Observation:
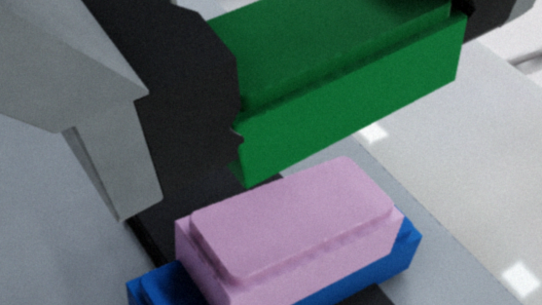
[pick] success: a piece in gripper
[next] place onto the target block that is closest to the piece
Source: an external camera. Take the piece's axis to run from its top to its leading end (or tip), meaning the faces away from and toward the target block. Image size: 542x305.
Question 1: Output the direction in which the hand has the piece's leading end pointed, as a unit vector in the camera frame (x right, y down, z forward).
[-0.01, 0.60, 0.80]
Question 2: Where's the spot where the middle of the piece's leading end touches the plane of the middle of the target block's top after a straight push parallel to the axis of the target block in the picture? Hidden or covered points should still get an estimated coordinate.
(301, 198)
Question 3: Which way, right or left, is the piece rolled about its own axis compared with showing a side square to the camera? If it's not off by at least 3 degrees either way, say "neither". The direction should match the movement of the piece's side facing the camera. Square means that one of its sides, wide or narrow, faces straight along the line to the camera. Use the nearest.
right
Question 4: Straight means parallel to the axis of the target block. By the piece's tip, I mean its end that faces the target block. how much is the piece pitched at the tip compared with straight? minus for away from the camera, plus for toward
-7°
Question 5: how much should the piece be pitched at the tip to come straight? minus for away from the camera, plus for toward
+7°
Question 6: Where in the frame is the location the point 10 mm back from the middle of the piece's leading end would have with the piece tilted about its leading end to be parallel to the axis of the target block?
(336, 24)
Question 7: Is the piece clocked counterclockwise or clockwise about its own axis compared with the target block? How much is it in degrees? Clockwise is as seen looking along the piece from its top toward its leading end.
1 degree clockwise
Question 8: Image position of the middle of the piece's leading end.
(322, 94)
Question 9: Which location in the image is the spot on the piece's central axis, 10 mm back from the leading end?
(320, 27)
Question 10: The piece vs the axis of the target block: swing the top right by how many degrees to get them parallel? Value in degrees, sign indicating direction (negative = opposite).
10
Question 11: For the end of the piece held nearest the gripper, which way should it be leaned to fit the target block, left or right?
right
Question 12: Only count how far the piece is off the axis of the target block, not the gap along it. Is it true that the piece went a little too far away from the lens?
Yes
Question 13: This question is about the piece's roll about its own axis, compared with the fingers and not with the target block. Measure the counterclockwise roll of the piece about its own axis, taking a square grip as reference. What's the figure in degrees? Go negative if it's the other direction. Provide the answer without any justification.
-1
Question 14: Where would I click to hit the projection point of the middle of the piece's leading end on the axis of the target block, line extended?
(318, 104)
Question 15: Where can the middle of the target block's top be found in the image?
(297, 209)
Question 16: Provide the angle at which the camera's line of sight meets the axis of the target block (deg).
43
